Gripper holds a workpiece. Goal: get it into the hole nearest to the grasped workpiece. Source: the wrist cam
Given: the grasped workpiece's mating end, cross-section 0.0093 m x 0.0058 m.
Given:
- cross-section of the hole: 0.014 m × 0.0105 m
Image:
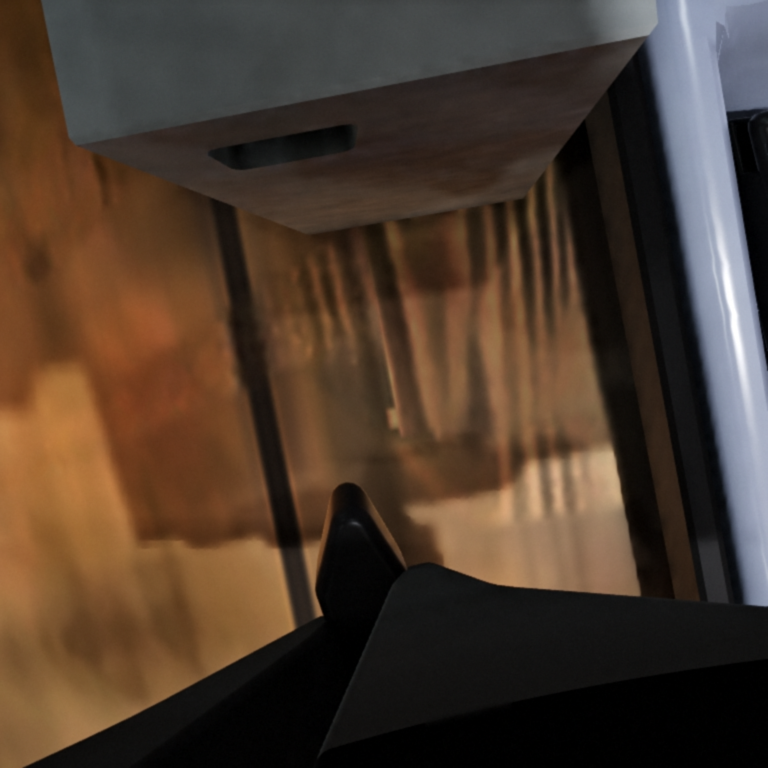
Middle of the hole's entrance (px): (290, 149)
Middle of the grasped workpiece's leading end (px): (343, 491)
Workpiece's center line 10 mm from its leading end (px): (365, 584)
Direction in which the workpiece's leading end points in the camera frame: [-0.20, -0.95, -0.25]
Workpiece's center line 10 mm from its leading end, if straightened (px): (360, 592)
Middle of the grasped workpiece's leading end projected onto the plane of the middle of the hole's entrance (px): (284, 138)
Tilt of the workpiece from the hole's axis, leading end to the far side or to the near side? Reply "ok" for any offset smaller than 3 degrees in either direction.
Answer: Near side
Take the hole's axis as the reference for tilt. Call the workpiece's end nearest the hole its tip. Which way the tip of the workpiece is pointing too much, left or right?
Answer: It points too much to the left.
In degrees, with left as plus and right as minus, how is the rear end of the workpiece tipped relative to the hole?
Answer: -3.4°
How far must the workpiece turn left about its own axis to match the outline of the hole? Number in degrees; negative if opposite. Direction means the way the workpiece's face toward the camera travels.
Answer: 3.7
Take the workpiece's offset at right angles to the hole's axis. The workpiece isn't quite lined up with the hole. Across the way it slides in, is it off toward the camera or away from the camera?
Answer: toward
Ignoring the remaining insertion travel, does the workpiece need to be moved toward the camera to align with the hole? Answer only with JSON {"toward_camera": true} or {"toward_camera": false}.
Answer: {"toward_camera": false}
